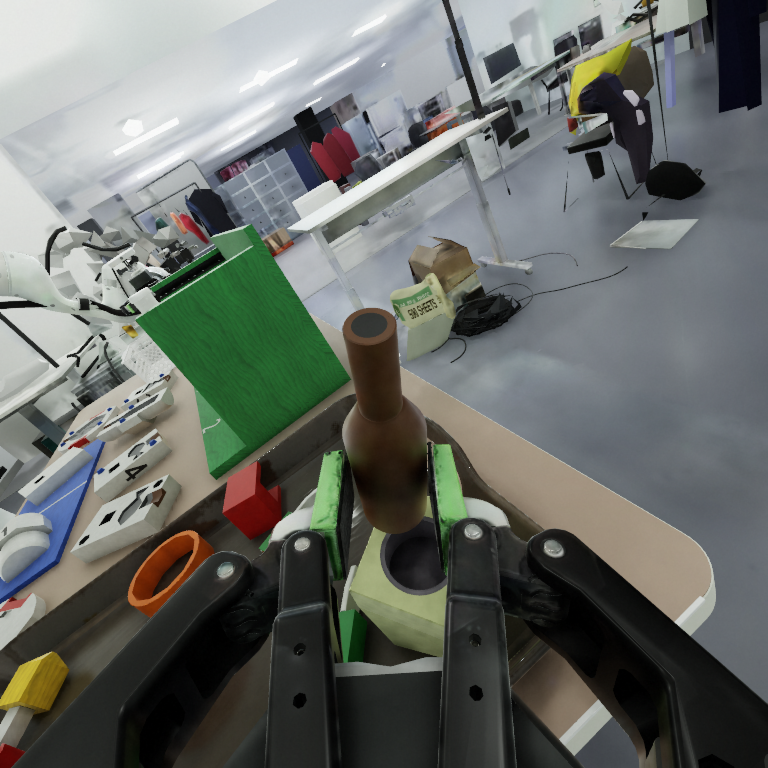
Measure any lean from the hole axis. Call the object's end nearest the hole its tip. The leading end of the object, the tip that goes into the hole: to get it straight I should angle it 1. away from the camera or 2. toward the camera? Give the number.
2

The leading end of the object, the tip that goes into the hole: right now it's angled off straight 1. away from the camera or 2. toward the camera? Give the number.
1

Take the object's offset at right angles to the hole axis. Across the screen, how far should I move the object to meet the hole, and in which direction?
6 mm to the right

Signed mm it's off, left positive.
6 mm

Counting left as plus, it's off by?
6 mm

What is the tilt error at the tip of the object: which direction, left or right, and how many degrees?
Left, 2°

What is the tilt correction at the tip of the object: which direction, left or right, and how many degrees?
Right, 2°

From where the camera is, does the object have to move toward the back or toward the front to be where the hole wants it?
front

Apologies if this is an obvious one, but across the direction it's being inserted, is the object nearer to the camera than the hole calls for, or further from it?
further

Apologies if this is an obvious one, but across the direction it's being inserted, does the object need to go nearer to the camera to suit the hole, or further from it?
nearer
